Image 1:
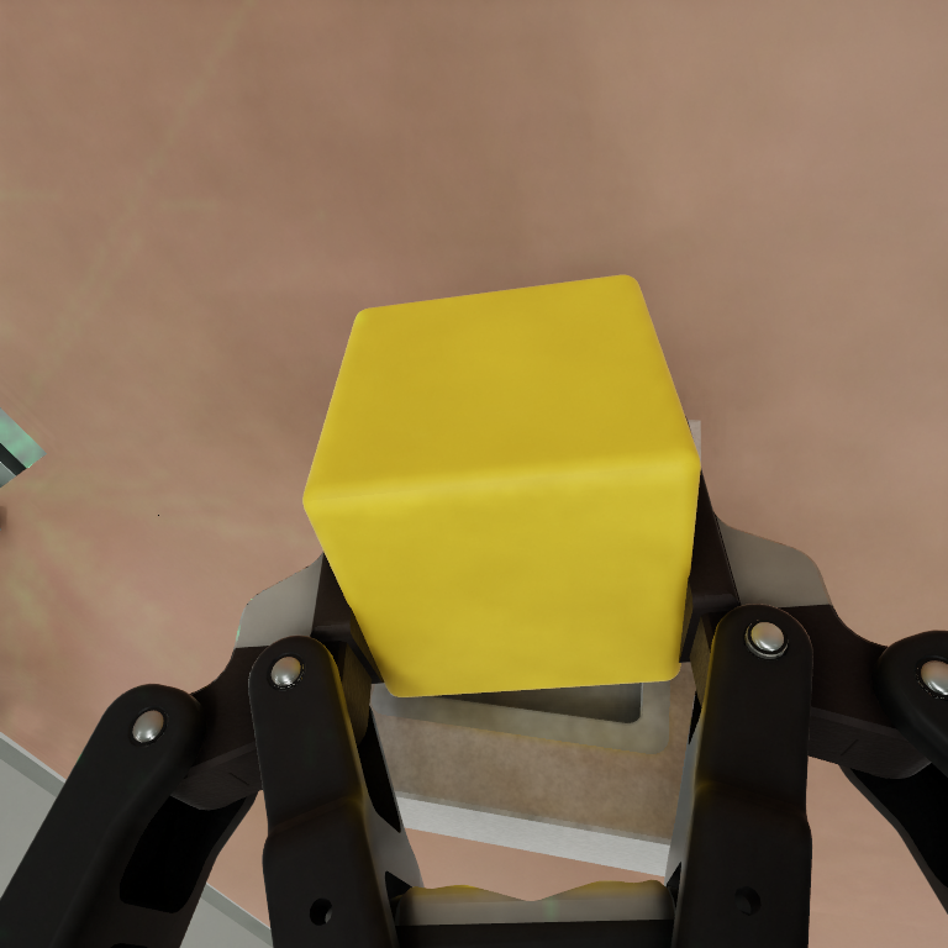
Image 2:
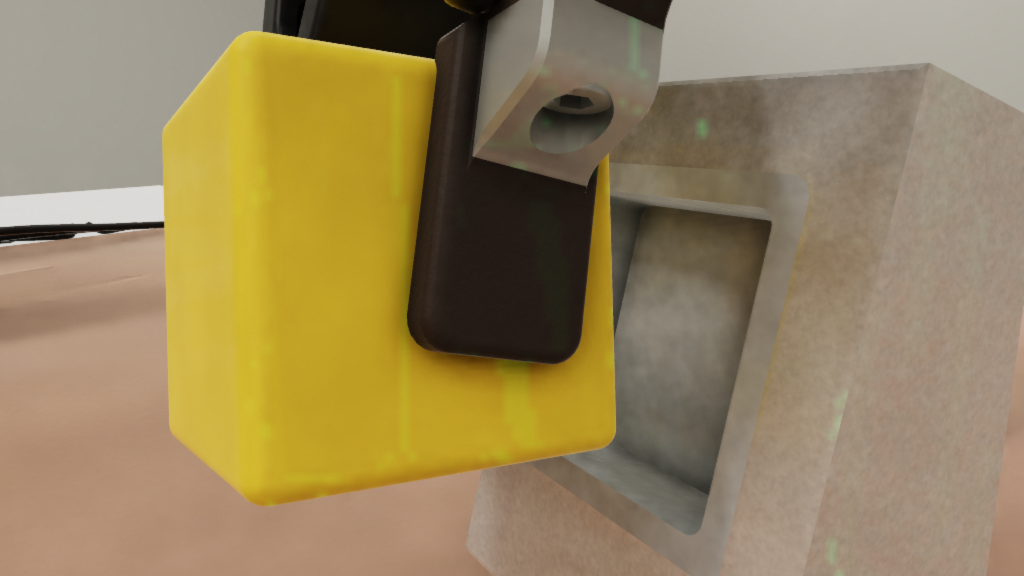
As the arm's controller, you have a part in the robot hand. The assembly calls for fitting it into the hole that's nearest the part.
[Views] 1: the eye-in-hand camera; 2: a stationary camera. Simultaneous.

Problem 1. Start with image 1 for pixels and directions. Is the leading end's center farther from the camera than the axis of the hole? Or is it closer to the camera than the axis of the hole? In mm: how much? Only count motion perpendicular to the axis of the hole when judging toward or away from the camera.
closer, 9 mm

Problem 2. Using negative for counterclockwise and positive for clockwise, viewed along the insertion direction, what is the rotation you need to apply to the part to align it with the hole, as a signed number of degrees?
+11°

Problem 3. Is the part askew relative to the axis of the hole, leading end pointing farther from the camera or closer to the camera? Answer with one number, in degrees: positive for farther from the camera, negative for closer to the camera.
-8

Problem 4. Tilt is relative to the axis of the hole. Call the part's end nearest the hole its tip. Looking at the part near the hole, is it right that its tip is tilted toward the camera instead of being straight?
Yes
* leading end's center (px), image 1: (525, 579)
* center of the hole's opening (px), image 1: (531, 597)
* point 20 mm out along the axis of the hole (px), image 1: (522, 551)
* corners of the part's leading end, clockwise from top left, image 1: (413, 502), (633, 481), (680, 684), (390, 702)
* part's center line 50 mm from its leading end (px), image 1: (492, 368)
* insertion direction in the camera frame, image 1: [0.16, 0.62, 0.77]
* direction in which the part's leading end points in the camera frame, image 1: [0.15, 0.73, 0.67]
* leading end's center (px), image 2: (519, 272)
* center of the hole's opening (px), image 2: (625, 338)
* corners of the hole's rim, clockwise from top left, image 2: (571, 186), (775, 209), (697, 542), (520, 429)
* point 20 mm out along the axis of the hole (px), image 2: (534, 327)
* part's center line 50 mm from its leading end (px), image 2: (197, 275)
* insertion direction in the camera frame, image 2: [0.83, 0.13, 0.54]
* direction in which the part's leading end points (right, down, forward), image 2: [0.84, -0.02, 0.54]
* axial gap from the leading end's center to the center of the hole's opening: 24 mm
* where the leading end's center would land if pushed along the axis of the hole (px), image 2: (627, 290)
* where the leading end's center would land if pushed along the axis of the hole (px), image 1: (536, 632)

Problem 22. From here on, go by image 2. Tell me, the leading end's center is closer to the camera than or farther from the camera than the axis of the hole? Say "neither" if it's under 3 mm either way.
neither

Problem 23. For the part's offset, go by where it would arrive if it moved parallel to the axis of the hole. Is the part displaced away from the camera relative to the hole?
Yes
